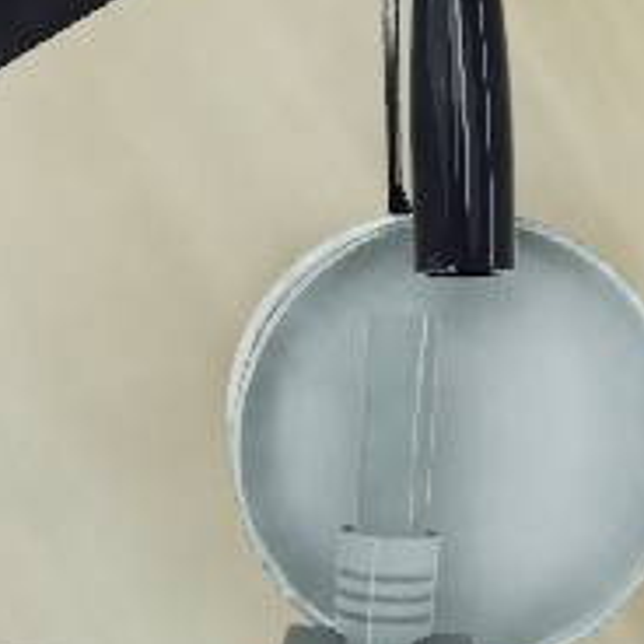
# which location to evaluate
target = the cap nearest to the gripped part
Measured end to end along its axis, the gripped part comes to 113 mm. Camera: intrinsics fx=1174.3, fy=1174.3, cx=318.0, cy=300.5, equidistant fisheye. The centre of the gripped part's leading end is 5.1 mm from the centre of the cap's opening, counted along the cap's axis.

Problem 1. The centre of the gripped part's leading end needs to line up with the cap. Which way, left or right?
right
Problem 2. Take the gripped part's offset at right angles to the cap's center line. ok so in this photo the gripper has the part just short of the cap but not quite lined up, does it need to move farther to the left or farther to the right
farther to the right
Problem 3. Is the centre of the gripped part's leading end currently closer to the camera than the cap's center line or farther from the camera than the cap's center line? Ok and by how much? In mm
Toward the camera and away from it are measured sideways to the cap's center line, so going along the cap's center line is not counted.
Can't tell exactly from this view: probably between 15.0 mm closer and 10.0 mm farther. A closer look or another angle would help.
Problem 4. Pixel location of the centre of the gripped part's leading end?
(403, 315)
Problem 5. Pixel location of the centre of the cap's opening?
(464, 273)
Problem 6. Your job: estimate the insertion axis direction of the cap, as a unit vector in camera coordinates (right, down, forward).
[-0.01, -1.00, 0.05]
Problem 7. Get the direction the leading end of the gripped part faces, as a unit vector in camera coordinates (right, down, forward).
[0.06, -1.00, 0.06]
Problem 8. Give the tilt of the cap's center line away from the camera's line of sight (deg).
86.1
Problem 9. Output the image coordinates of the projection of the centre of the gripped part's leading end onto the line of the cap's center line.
(465, 314)
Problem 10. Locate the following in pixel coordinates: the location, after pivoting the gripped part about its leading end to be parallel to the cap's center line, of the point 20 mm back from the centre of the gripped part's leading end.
(404, 478)
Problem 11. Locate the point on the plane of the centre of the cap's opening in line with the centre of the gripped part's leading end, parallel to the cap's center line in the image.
(402, 274)
